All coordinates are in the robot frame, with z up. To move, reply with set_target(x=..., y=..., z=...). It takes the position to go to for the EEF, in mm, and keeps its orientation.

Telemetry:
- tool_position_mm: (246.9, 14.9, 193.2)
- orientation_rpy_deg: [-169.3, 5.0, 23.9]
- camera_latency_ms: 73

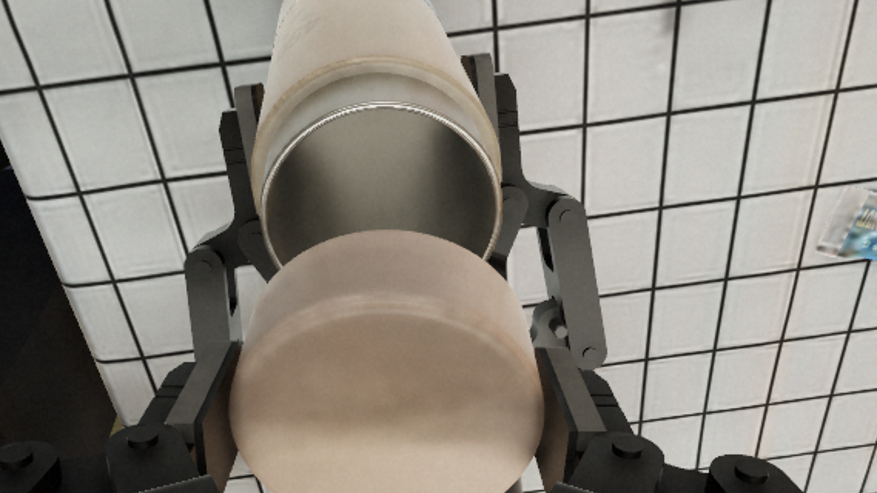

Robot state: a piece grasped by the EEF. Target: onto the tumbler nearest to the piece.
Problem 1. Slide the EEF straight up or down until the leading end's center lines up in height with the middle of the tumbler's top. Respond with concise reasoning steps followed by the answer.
Now at (246.9, 14.9, 193.2)
Move by (0.0, 0.0, -18.9)
x: 246.9 + 0.0 = 246.9
y: 14.9 + 0.0 = 14.9
z: 193.2 - 18.9 = 174.3
Answer: set_target(x=246.9, y=14.9, z=174.3)
